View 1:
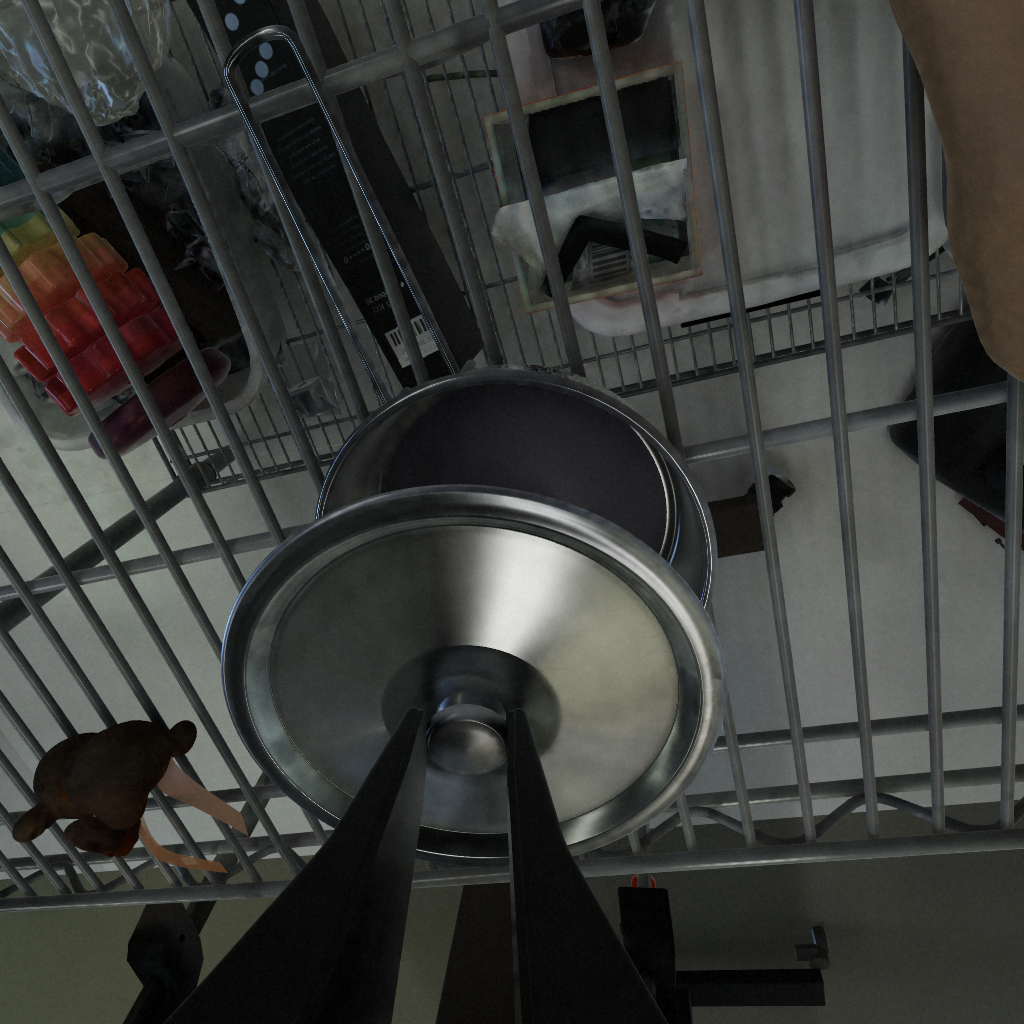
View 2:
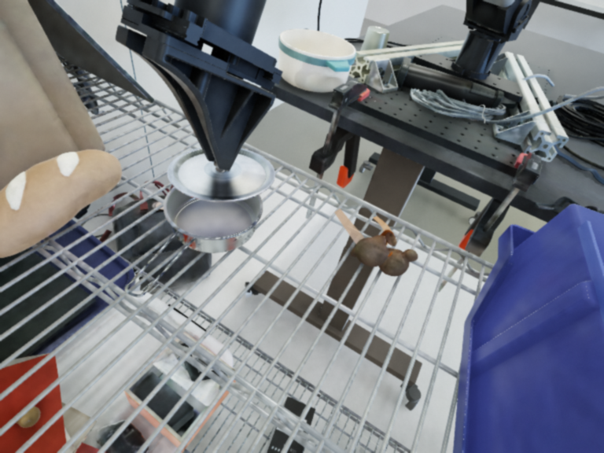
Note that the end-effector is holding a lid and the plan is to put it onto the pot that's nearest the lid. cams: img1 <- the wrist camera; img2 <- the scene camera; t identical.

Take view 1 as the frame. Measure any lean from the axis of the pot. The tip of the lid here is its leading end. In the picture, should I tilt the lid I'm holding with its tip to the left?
No
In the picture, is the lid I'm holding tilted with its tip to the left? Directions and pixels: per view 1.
Yes
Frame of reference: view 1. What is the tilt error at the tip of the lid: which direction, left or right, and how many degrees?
Left, 6°
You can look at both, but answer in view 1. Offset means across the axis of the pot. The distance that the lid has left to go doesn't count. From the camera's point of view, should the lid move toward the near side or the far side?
Toward the near side.
